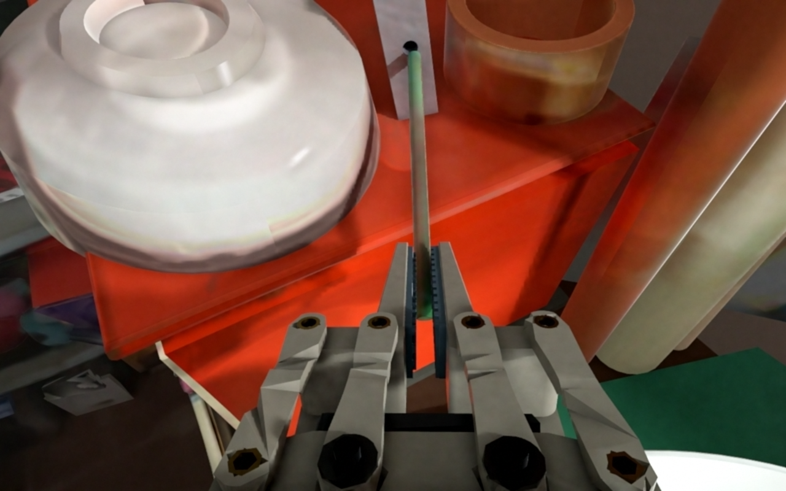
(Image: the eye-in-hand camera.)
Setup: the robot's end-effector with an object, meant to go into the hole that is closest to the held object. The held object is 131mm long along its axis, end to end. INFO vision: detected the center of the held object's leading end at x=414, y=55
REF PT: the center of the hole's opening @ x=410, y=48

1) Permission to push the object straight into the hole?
Not yet. Swing the object's back end 8° right and 10° towards the camera, pivoting on its leading end. Move the object 1.0 mm left and 3.3 mm towards the camera. Then guide it straight in.

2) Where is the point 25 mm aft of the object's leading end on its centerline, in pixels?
x=415, y=96

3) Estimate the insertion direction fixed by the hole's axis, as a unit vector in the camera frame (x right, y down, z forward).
[-0.11, -0.82, 0.56]

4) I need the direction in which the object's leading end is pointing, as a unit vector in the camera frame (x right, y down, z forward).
[-0.02, -0.92, 0.38]

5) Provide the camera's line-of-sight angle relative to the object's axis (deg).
46

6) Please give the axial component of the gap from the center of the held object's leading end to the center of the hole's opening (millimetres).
2.0

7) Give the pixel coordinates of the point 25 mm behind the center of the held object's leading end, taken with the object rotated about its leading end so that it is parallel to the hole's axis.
x=421, y=88

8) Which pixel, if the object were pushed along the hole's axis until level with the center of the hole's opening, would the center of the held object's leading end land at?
x=413, y=53
